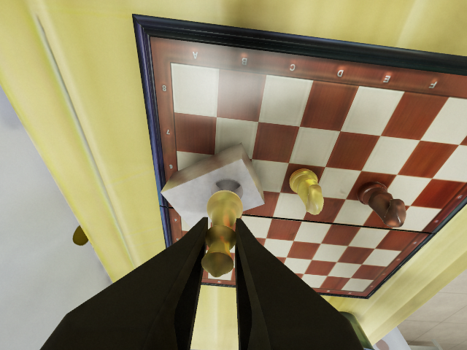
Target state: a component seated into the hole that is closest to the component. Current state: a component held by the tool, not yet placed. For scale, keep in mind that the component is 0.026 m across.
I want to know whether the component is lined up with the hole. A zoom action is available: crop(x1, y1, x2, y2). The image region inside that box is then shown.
crop(120, 150, 320, 350)
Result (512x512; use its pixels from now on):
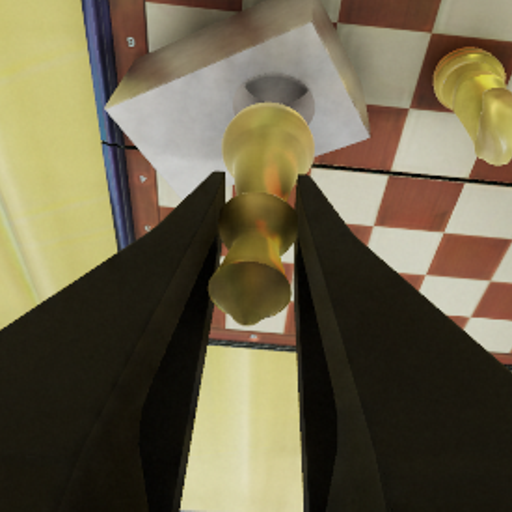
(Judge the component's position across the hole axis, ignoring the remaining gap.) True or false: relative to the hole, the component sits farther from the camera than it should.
False
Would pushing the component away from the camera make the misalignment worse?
No
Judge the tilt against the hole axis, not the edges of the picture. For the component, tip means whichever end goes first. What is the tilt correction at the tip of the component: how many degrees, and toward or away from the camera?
6° toward the camera
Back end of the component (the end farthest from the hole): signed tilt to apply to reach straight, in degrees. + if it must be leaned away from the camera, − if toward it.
6°
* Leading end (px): [269, 138]
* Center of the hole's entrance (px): [273, 107]
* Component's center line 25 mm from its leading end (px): [261, 197]
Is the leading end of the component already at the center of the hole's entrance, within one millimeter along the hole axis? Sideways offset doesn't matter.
No
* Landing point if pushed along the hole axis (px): [273, 103]
